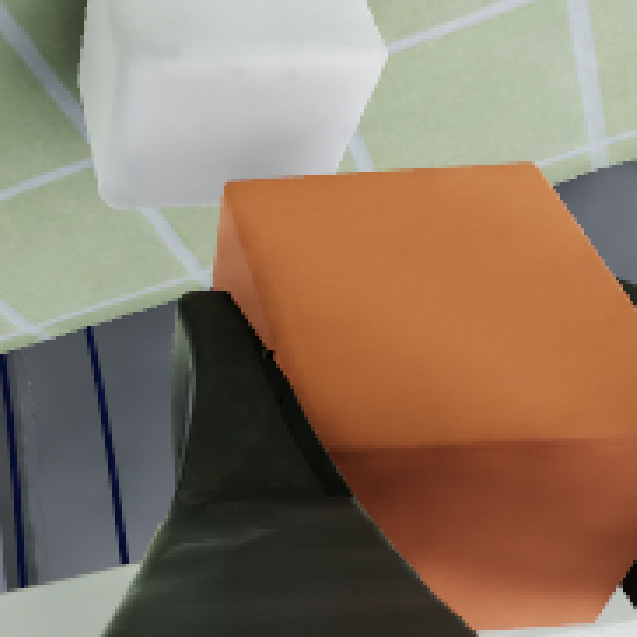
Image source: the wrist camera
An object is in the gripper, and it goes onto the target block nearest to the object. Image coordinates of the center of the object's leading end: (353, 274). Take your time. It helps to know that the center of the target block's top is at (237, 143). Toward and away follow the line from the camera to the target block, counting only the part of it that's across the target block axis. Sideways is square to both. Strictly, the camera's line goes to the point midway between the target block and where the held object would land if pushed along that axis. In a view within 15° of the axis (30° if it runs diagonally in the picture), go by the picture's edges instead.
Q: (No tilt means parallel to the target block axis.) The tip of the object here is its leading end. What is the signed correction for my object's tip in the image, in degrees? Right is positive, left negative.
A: 2°
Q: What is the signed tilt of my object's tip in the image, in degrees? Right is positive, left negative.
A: -2°
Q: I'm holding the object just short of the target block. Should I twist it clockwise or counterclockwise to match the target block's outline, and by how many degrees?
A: Clockwise, 4 degrees.
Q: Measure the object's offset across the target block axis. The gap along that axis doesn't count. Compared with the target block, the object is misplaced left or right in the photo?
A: Right
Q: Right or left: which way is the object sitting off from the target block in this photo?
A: right
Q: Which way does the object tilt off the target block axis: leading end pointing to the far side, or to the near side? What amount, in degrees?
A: Far side, 12 deg
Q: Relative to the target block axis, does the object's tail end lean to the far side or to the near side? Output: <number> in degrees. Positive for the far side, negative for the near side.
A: -12
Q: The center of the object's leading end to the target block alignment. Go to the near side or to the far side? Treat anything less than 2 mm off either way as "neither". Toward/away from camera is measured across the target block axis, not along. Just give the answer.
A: Near side
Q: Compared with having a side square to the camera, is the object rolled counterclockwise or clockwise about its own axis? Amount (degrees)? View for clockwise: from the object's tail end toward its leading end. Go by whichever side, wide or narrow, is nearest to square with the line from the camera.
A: Clockwise, 24 deg
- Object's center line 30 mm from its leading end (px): (447, 496)
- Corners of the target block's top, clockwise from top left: (131, 69), (394, 58), (325, 205), (104, 216)
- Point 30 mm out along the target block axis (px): (297, 348)
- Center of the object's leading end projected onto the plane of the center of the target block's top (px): (309, 145)
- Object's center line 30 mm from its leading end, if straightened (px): (440, 523)
